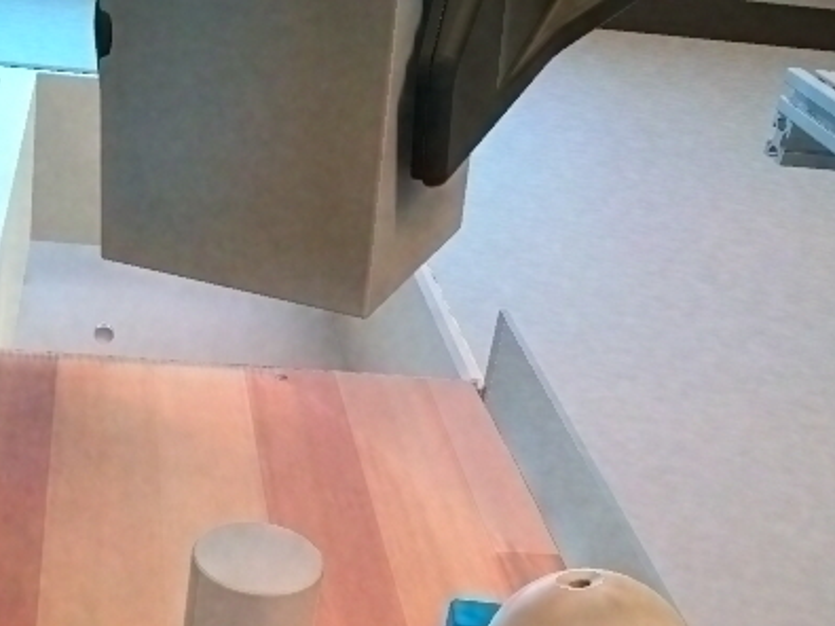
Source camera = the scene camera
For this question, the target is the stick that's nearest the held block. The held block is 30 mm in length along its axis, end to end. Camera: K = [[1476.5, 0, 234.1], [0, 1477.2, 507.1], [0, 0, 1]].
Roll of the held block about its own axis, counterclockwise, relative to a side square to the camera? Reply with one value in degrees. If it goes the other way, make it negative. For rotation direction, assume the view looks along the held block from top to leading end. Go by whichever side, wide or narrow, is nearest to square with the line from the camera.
-22
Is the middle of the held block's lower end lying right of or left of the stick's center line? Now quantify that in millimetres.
1.4 mm left
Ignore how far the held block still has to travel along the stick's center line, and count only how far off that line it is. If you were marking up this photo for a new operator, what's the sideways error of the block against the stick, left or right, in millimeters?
Left, 1.4 mm
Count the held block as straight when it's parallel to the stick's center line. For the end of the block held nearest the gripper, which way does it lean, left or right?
left
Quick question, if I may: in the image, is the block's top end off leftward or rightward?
It is off 4° leftward.
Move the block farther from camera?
No
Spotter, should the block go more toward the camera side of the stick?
Yes
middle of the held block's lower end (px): (287, 244)
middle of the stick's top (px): (258, 554)
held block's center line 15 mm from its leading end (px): (296, 97)
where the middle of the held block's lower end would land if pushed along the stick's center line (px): (247, 540)
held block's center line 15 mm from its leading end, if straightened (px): (306, 97)
